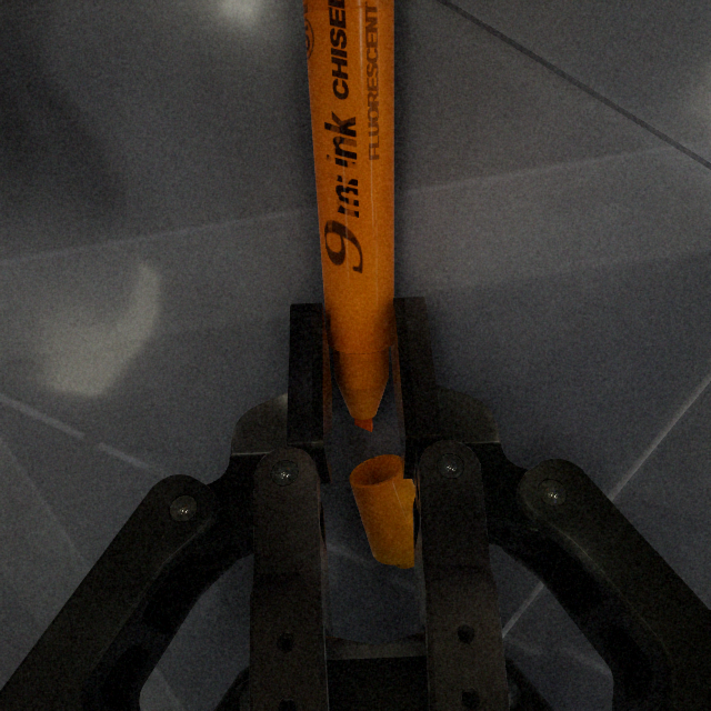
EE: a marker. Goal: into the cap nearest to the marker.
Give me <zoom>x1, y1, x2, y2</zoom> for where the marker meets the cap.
<zoom>250, 330, 460, 540</zoom>
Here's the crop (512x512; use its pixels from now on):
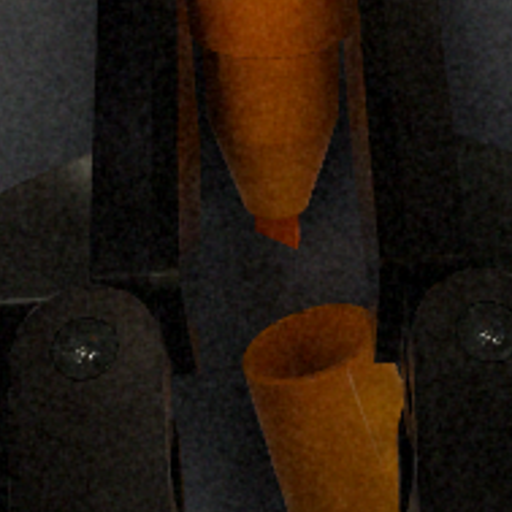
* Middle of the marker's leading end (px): [282, 244]
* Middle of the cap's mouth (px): [309, 342]
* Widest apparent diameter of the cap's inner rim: 123 px
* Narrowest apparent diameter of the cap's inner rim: 60 px
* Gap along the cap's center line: 11.6 mm
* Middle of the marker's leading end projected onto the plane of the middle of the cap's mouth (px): [314, 332]
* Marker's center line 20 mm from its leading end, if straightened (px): [225, 81]

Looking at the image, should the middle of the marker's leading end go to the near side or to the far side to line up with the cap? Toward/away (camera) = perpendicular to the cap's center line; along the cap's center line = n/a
Near side

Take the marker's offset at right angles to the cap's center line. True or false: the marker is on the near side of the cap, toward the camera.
False

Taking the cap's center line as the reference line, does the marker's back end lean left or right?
Right

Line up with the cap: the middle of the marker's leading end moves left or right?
Left

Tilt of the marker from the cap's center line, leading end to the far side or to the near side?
Far side
